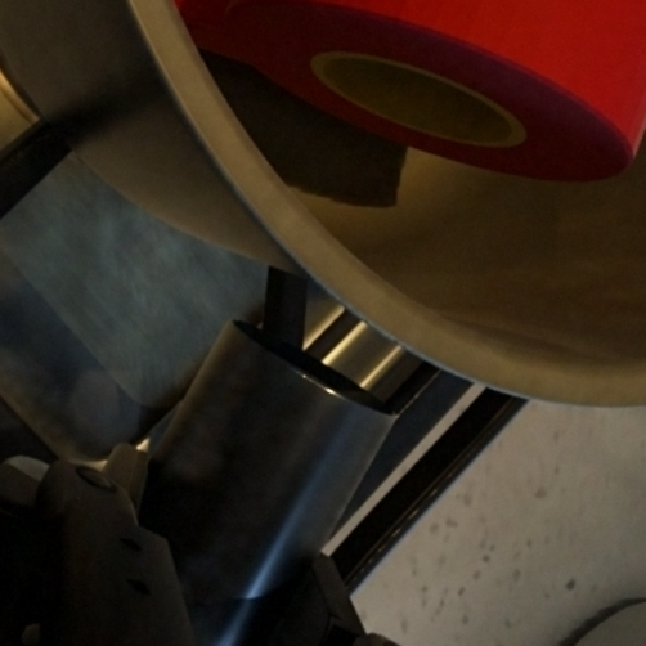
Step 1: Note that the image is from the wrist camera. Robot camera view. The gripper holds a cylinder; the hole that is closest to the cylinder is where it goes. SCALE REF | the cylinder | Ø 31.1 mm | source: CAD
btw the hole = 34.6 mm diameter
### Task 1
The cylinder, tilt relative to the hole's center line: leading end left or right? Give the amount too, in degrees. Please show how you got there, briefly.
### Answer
Leading end at (311, 365)
30 mm back along its center line: (221, 525)
If it were straight, that would be at (243, 540)
The difference has a component of 25.3 px left
At about 6.24 px/mm, that's 25.3 / 6.24 = 4.1 mm
Its rear end leans asin(4.1 / 30) = 8° that way, so its leading end points right
So: right, 8°
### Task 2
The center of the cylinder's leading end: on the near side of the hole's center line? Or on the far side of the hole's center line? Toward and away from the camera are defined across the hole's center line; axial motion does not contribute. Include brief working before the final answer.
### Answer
Leading end at (311, 365), hole at (415, 102)
Gap along the axis ≈ 49.1 mm
Pushed straight in, it lands at (420, 90)
Its miss has a component of 12.4 px to the near side
Scale that way ≈ 1.57 px/mm
Offset = 12.4 / 1.57 = 7.9 mm
So: near side
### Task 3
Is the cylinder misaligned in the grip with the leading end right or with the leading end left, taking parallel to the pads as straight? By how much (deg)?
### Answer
0°
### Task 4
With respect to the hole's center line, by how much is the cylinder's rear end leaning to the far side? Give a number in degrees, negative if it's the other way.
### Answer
4
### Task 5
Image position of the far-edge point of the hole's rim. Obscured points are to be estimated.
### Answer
(406, 123)
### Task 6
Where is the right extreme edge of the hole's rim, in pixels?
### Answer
(510, 136)
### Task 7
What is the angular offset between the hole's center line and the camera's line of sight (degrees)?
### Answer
75°
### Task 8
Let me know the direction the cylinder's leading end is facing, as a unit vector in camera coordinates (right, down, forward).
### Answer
[0.49, -0.87, -0.01]
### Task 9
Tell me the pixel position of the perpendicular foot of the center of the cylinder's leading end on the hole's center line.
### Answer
(311, 363)
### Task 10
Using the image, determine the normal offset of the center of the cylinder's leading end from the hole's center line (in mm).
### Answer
7.9 mm
